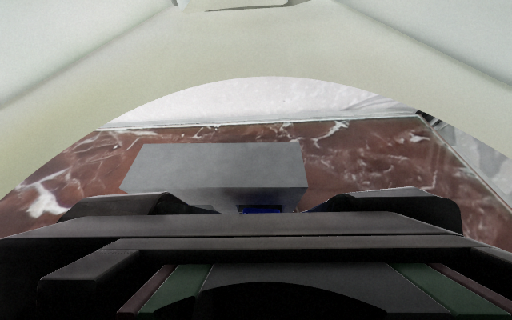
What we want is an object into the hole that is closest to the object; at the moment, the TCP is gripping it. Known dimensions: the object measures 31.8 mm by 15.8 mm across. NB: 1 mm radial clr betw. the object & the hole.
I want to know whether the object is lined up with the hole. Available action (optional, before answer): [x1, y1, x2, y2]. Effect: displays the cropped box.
[220, 170, 330, 280]
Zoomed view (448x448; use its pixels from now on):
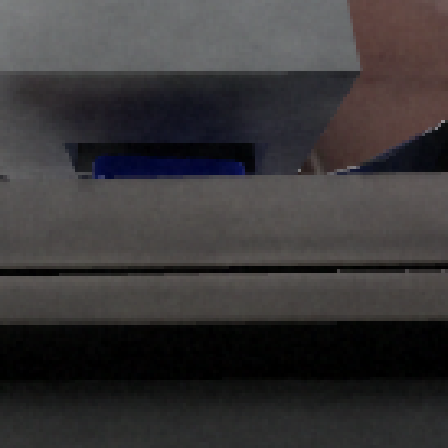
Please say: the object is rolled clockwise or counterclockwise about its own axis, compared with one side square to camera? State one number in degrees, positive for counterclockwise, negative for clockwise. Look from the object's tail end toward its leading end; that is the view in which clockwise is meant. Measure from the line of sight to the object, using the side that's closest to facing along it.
-9.7
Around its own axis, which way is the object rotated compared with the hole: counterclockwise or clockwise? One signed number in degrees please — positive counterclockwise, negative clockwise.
-9.2
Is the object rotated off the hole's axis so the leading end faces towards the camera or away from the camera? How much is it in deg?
0.2° away
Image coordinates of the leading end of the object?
[167, 165]
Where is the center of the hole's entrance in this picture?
[166, 159]
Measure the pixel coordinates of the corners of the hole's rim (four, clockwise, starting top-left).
[63, 142], [269, 142], [256, 173], [76, 173]
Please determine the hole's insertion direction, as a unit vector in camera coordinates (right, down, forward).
[0.01, -0.82, 0.57]
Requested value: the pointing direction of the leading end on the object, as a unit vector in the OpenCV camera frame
[0.00, -0.82, 0.57]
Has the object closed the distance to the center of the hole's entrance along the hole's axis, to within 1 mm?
yes
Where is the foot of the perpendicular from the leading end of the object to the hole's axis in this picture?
[166, 162]
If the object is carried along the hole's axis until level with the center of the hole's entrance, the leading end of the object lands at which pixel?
[167, 161]
